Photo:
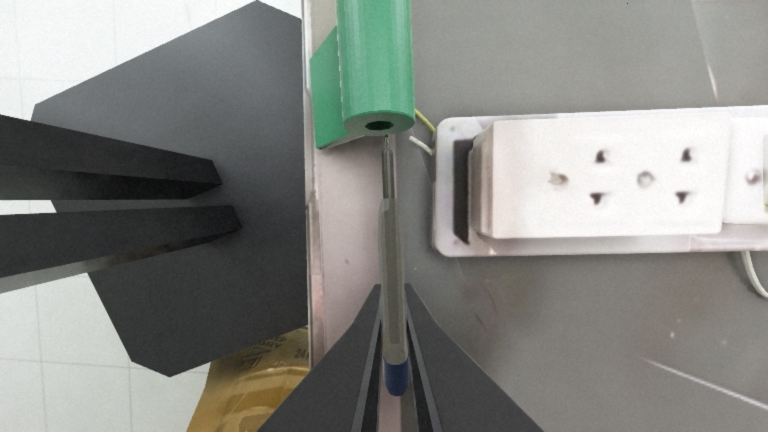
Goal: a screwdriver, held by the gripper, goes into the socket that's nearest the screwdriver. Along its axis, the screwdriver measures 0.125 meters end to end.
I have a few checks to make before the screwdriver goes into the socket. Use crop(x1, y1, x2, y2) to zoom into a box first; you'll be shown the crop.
crop(350, 110, 450, 210)
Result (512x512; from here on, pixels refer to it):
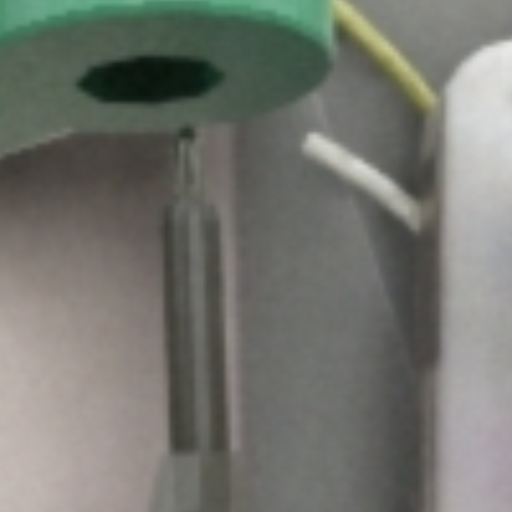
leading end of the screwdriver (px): (186, 116)
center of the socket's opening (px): (150, 81)
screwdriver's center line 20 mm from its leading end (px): (195, 342)
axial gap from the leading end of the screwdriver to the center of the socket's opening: 0.0021 m
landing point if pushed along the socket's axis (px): (184, 91)
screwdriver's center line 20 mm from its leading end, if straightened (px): (197, 342)

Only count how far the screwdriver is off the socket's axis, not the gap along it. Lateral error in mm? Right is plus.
3.0 mm

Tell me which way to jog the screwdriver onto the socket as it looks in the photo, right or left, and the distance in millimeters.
Left, 3.0 millimeters

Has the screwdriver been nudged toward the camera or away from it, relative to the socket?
Away from it

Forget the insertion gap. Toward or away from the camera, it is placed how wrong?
Too far away from the camera

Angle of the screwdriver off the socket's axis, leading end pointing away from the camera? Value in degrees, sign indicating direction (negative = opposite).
-0.2
